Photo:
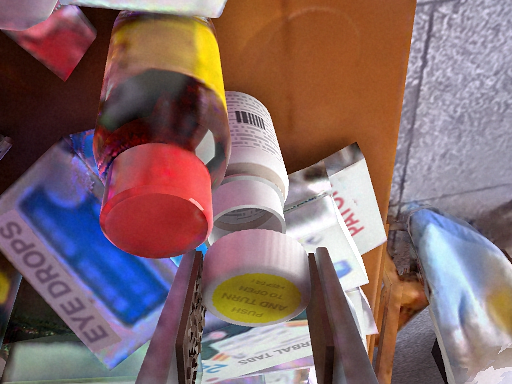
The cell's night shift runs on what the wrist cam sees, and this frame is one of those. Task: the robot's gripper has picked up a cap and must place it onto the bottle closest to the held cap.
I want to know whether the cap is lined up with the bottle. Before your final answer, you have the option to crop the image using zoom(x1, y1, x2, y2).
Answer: zoom(180, 160, 340, 320)
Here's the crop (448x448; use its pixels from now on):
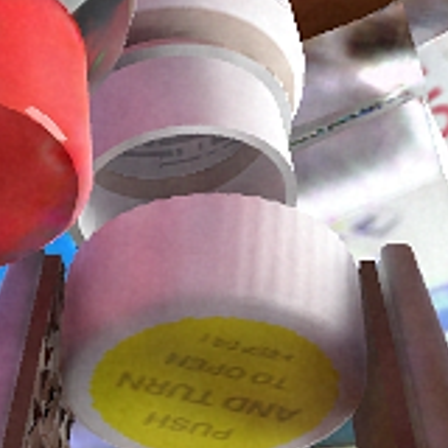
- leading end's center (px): [212, 290]
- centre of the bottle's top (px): [183, 207]
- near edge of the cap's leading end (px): [197, 193]
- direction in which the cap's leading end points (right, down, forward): [-0.01, -0.69, 0.72]
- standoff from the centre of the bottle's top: 12.3 mm
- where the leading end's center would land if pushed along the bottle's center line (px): [200, 217]
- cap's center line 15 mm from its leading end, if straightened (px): [230, 390]
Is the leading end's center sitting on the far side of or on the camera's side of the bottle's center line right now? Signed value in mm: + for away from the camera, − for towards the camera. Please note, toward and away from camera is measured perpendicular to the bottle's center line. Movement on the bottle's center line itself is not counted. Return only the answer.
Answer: +2.6
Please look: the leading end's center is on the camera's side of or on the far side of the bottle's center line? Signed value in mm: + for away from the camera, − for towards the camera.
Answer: +2.6
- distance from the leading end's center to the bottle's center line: 3.3 mm
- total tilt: 7.3°
